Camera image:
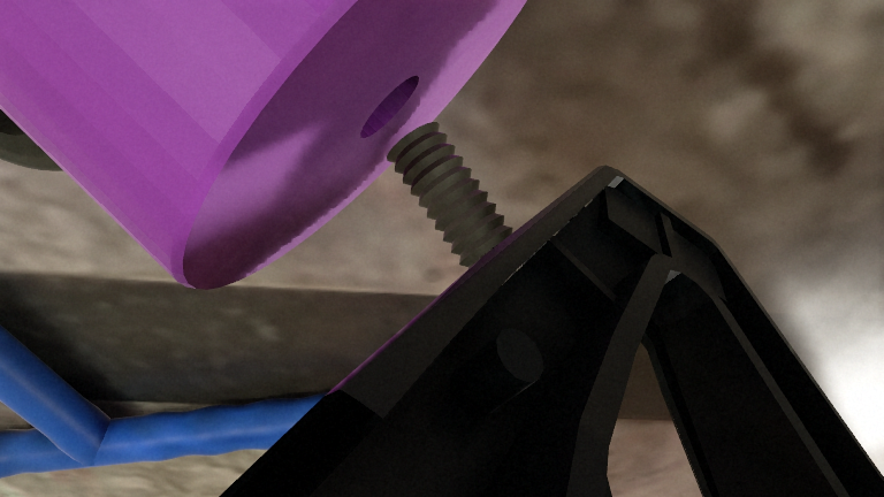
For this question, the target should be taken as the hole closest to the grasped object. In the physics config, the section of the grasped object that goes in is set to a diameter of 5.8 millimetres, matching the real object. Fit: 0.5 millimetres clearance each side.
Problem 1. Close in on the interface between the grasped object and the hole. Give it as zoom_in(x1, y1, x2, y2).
zoom_in(240, 0, 550, 310)
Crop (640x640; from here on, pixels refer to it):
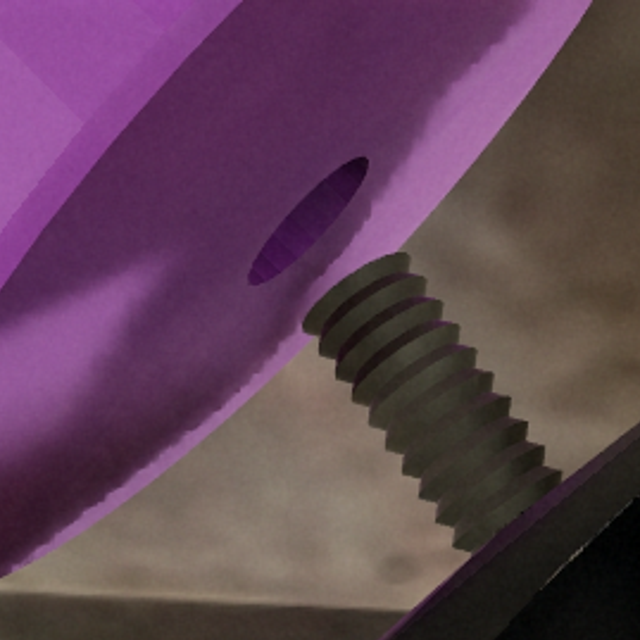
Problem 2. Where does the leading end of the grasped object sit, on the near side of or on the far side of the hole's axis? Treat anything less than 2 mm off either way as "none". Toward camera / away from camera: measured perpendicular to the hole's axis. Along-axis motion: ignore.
Far side
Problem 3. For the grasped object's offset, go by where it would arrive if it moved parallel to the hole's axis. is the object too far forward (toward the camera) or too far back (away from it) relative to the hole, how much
too far back, 6.7 mm
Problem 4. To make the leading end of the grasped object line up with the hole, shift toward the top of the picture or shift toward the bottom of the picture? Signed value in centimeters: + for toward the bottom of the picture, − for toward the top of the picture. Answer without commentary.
-0.06
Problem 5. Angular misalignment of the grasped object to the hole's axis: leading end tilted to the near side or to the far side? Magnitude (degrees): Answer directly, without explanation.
9 deg to the far side
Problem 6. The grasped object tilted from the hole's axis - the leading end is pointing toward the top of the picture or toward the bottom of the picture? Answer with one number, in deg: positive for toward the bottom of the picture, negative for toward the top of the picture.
-10
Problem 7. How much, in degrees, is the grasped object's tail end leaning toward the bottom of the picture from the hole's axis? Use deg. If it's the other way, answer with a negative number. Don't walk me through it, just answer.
10
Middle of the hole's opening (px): (308, 222)
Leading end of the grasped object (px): (346, 279)
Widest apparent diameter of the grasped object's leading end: 132 px
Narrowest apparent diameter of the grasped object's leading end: 42 px
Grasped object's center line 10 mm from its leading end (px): (474, 462)
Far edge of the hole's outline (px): (321, 235)
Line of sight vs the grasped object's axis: 72 deg
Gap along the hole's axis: 0.15 cm
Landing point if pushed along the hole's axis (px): (323, 257)
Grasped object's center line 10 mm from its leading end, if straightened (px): (508, 437)
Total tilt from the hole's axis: 13 deg
